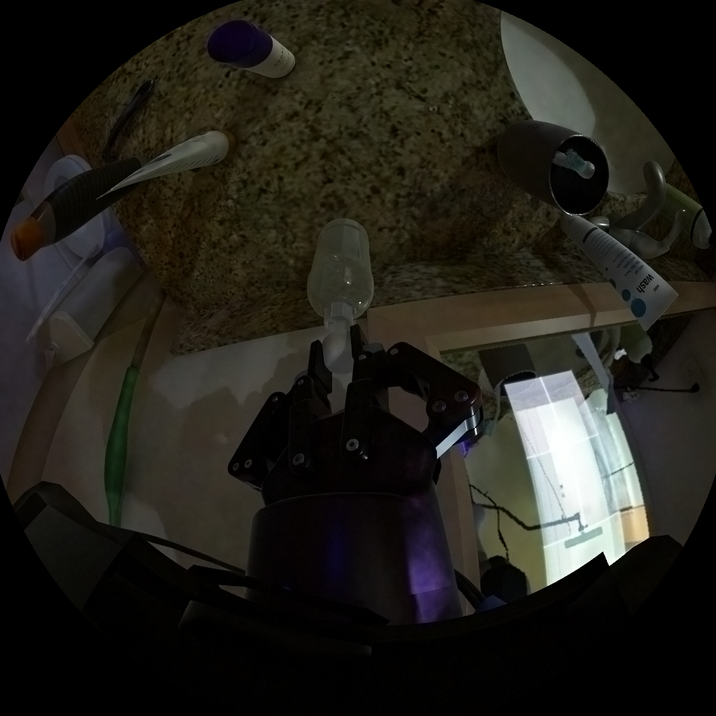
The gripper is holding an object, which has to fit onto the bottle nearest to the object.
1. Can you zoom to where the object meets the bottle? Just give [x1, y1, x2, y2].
[280, 280, 380, 380]
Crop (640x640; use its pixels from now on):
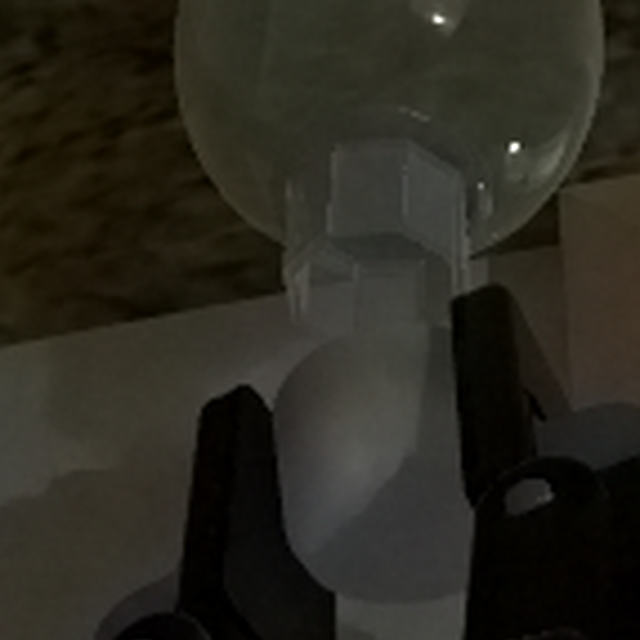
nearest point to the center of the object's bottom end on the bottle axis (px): (372, 376)
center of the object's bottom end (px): (393, 407)

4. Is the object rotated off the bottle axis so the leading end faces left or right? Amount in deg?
8° left

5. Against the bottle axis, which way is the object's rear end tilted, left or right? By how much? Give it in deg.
8° right
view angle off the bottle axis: 44°
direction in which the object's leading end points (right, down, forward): [-0.15, -0.77, 0.61]
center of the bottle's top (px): (376, 292)

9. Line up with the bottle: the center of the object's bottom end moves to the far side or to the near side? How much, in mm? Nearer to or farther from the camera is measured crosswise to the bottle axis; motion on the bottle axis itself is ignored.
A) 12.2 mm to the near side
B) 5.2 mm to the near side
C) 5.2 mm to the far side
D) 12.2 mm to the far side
B
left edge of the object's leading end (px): (271, 415)
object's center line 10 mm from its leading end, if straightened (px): (391, 474)
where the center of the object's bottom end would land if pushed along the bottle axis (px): (396, 323)
